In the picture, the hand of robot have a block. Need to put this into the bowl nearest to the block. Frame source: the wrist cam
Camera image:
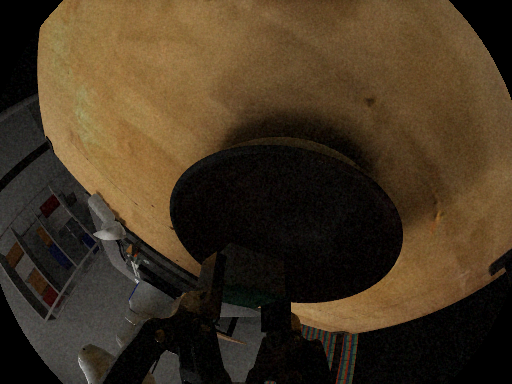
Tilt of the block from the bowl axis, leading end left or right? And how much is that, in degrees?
left, 14°
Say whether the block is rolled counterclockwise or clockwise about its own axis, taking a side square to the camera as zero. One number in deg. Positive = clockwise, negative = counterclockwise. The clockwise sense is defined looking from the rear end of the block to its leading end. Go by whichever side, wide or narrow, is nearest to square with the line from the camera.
27
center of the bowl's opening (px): (276, 261)
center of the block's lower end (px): (244, 262)
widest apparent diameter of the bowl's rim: 228 px
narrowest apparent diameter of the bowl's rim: 142 px
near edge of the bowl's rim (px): (316, 160)
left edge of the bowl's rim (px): (174, 226)
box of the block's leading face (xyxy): [207, 240, 284, 278]
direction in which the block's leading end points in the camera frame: [0.04, -0.65, 0.76]
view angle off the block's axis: 63°
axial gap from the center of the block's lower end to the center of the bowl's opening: 0.87 cm
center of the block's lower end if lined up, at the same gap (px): (273, 272)
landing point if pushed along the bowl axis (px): (248, 252)
